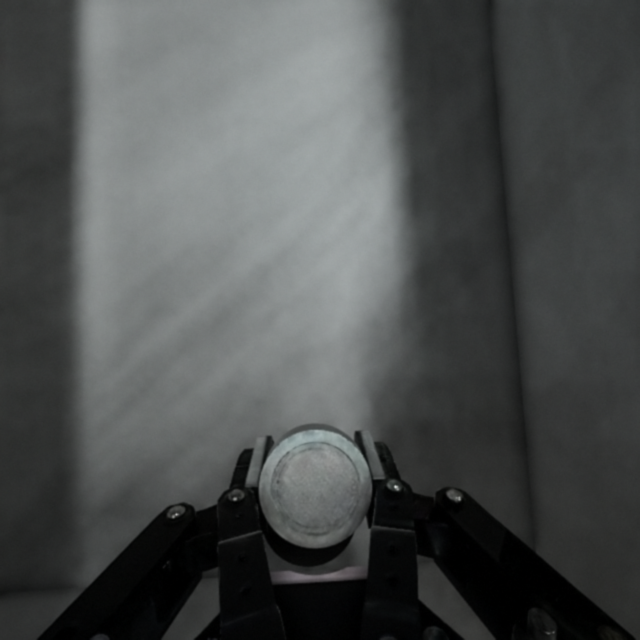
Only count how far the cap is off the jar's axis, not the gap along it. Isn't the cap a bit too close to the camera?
Yes
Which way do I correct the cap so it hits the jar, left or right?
left
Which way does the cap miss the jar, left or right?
right
